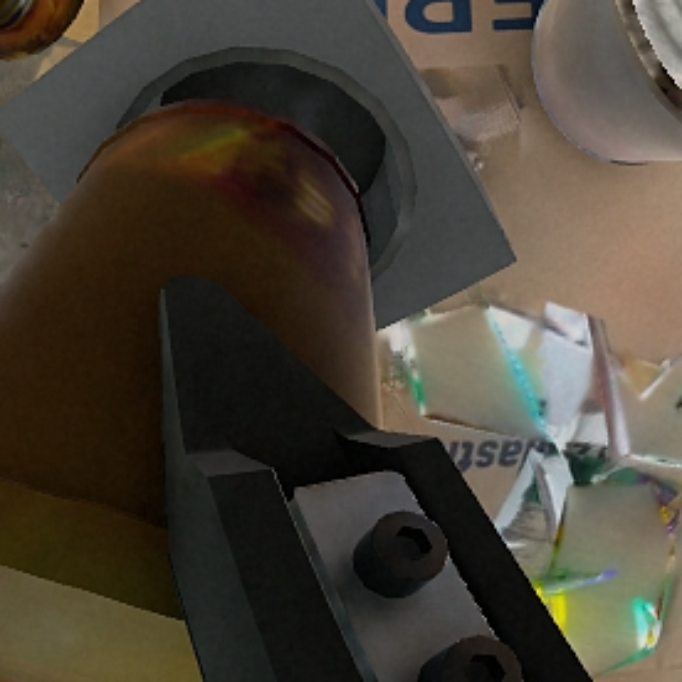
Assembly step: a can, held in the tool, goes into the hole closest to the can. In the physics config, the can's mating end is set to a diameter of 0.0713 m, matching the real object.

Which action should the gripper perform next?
Shift the can 7 mm to the right and 6 mm nearer to the camera. Then slide it straight in.
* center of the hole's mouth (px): (258, 198)
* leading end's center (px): (220, 232)
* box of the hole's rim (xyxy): [121, 63, 400, 307]
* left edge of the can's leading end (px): (81, 197)
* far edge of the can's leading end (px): (196, 336)
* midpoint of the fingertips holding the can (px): (126, 423)
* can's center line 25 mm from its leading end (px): (203, 294)
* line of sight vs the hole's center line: 30°
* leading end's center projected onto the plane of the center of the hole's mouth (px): (226, 210)
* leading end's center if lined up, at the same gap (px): (254, 220)
